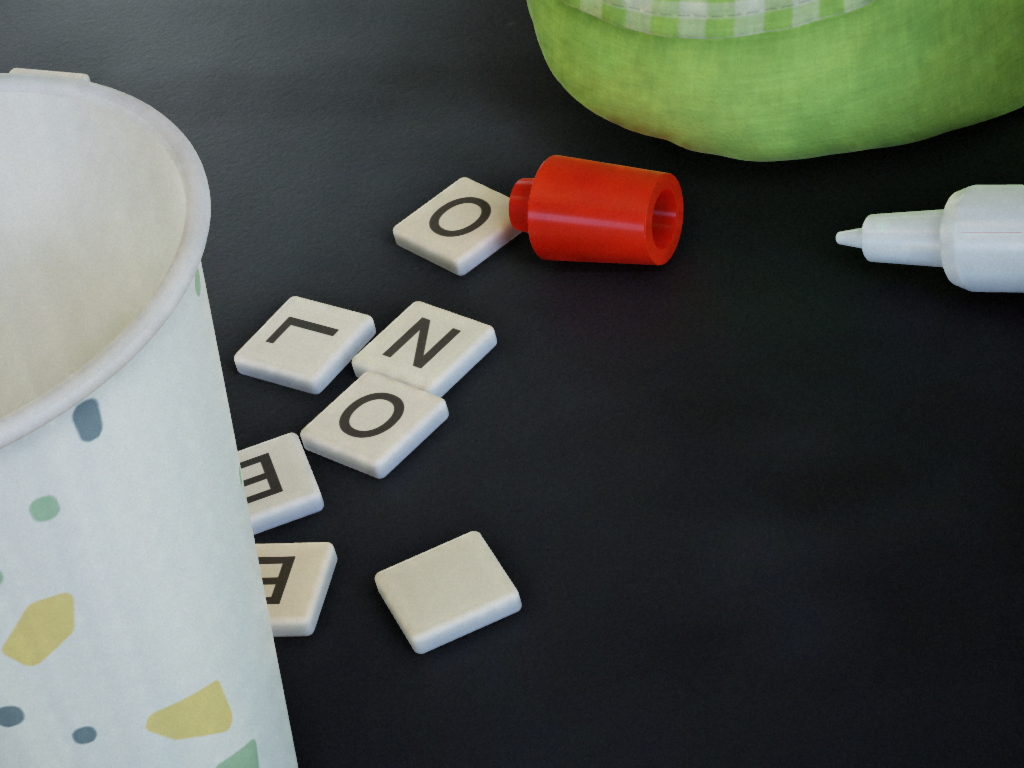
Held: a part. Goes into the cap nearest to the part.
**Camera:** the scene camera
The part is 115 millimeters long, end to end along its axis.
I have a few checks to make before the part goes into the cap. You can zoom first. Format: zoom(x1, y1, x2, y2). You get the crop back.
zoom(484, 30, 1024, 570)
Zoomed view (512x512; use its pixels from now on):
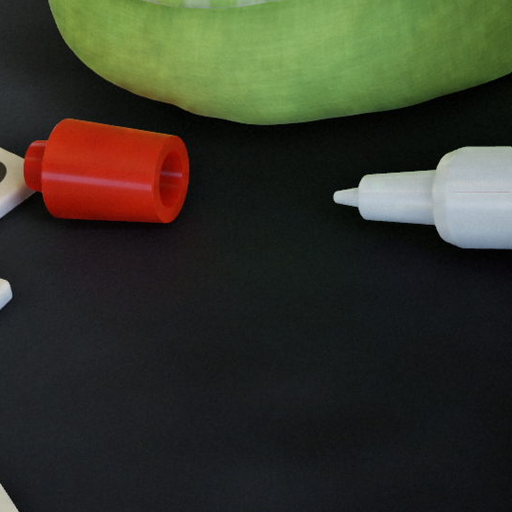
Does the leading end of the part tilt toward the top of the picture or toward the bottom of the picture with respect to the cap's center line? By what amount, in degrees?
5.2° down
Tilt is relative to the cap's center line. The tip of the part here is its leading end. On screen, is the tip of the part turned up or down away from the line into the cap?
down
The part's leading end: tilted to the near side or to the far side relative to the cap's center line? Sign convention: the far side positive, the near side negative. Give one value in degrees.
+4.3
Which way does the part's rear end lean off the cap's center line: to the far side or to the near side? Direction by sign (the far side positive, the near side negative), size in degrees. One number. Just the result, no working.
-4.3
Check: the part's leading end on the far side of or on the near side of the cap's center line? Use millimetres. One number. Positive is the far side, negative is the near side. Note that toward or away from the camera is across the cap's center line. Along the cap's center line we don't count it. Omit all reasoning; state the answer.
+3.4
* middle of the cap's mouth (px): [171, 179]
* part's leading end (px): [335, 197]
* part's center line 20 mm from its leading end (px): [437, 197]
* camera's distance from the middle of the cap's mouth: 60.8 cm
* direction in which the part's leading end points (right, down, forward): [-0.86, -0.02, 0.51]
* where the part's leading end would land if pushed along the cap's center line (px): [178, 181]
